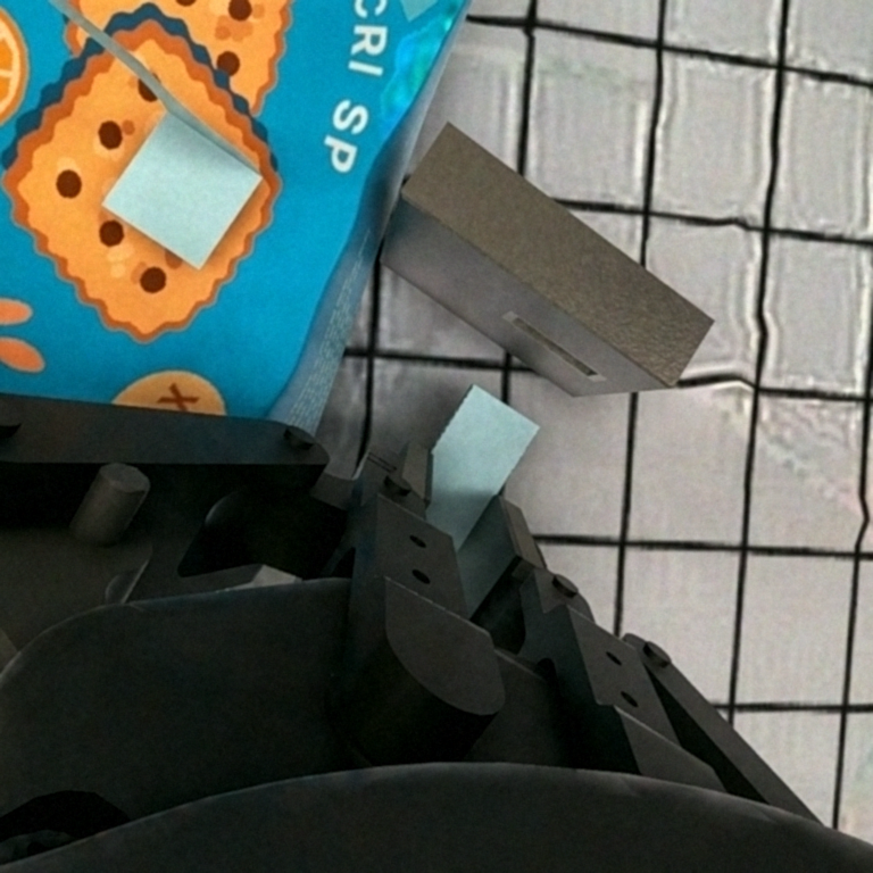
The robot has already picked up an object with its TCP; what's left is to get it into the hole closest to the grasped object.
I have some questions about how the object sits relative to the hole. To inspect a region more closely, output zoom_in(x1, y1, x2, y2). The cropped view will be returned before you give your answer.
zoom_in(380, 280, 690, 590)
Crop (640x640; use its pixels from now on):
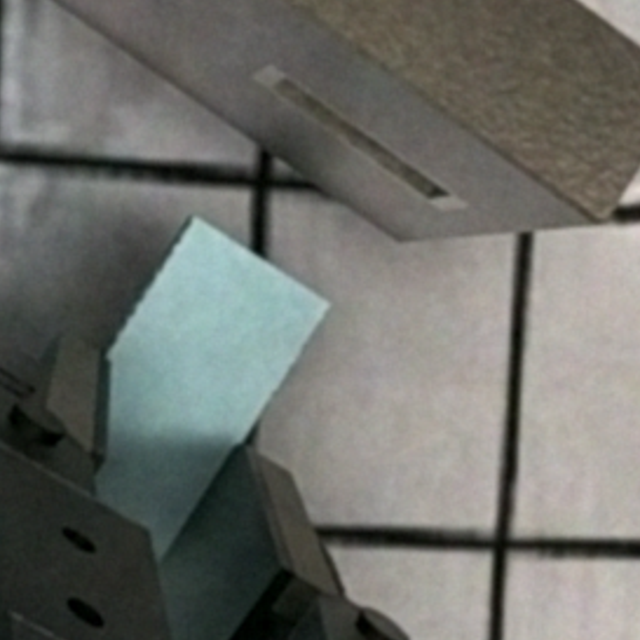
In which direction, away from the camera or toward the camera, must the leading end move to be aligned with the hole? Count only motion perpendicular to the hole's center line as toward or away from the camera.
Toward
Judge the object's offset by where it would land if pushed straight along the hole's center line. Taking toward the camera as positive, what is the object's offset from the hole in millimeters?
-5 mm
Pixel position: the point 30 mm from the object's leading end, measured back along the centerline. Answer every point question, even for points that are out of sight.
[122, 476]
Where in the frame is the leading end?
[260, 259]
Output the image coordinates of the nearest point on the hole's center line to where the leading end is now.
[280, 263]
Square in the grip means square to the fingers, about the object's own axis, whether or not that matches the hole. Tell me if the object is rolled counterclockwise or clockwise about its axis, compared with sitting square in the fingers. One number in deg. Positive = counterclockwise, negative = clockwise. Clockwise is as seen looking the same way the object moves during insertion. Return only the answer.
-2
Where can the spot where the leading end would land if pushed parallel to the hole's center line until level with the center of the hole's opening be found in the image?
[336, 140]
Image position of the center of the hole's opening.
[359, 140]
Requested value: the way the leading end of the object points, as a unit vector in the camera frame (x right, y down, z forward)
[0.53, -0.84, -0.04]
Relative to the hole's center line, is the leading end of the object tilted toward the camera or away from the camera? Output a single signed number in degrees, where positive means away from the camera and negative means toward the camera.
-6
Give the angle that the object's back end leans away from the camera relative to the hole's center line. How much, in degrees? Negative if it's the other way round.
6
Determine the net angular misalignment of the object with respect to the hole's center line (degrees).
6°
